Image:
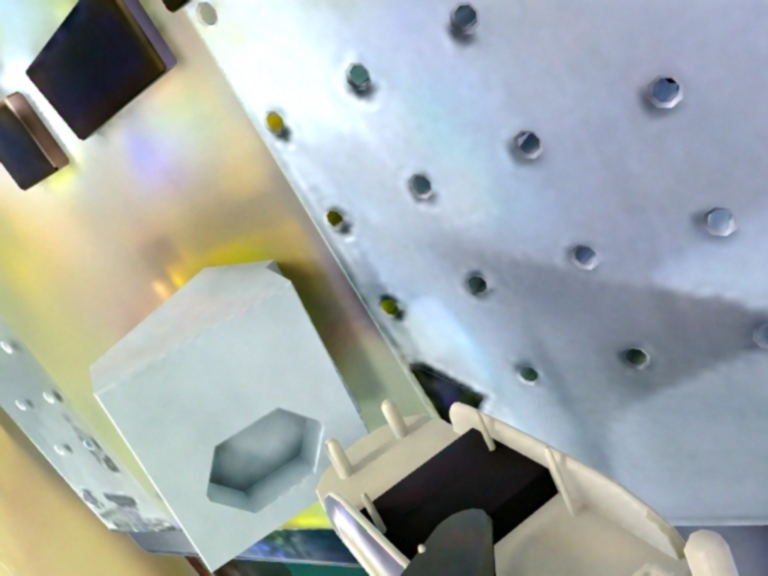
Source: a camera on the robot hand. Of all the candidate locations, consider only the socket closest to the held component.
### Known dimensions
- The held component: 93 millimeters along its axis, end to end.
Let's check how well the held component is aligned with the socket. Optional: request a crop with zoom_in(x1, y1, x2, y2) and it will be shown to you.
zoom_in(130, 116, 590, 576)
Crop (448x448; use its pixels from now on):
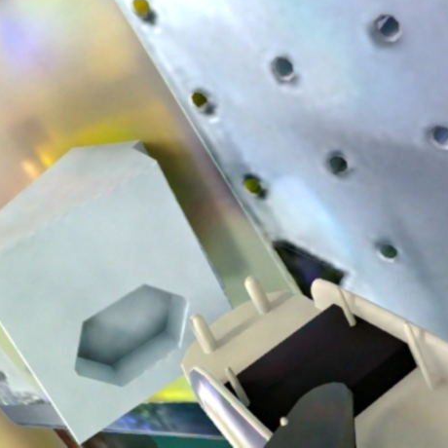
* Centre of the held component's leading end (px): (223,319)
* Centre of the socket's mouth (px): (133,335)
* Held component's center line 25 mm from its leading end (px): (280,363)
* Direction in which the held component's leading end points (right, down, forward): [-0.44, -0.13, 0.89]
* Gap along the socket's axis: 17.3 mm
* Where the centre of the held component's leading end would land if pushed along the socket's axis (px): (196,294)
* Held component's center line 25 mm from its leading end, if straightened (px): (274,367)
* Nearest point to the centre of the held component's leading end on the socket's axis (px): (154,366)

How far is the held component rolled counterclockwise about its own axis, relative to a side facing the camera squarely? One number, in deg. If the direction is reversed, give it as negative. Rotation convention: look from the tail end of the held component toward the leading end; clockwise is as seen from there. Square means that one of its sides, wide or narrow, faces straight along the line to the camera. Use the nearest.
-21.1

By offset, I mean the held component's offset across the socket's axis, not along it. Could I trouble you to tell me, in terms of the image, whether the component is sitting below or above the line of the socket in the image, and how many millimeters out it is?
Above, 7.7 mm

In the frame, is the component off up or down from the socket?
up

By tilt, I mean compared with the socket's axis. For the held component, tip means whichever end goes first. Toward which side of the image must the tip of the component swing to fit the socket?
Right

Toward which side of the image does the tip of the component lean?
Left

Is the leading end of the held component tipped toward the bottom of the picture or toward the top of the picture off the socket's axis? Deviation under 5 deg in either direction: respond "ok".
ok
